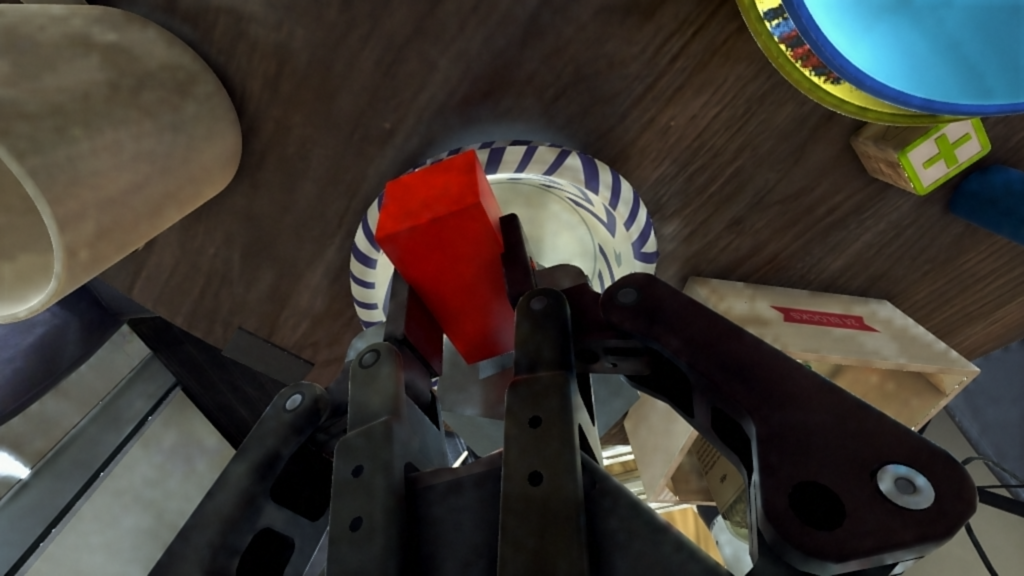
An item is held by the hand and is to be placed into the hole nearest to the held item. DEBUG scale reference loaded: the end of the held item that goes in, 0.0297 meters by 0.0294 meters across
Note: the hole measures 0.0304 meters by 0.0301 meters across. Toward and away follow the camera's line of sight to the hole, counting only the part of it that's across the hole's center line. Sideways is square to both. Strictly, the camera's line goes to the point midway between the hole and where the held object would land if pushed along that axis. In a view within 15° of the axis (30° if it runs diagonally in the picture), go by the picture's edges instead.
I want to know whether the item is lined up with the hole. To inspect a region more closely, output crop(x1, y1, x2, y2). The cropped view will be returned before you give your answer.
crop(330, 100, 660, 430)
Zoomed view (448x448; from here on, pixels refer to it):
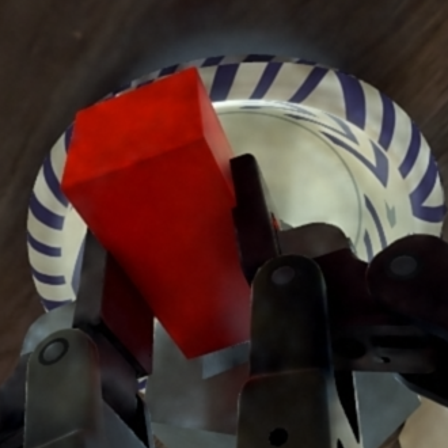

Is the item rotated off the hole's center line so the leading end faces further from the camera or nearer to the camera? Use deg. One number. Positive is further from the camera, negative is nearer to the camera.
13

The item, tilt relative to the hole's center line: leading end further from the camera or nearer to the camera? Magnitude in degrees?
13 degrees further

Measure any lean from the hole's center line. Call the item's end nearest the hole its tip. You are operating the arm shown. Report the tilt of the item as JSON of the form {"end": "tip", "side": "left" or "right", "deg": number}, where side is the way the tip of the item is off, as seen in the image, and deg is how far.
{"end": "tip", "side": "left", "deg": 4}

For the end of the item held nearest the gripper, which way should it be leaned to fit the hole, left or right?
left

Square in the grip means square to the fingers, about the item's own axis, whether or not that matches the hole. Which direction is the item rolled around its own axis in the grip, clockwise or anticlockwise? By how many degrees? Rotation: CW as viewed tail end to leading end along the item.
1 degree clockwise
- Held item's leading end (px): (234, 303)
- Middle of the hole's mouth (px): (249, 322)
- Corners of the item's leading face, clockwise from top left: (183, 281), (278, 250), (295, 328), (185, 362)
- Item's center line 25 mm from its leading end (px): (198, 240)
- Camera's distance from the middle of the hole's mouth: 16.2 cm
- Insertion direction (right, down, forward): [0.47, 0.73, 0.50]
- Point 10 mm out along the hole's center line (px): (232, 298)
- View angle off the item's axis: 44 degrees
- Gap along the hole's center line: 9.4 mm
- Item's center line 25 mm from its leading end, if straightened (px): (186, 234)
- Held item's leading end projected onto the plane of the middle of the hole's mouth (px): (250, 326)
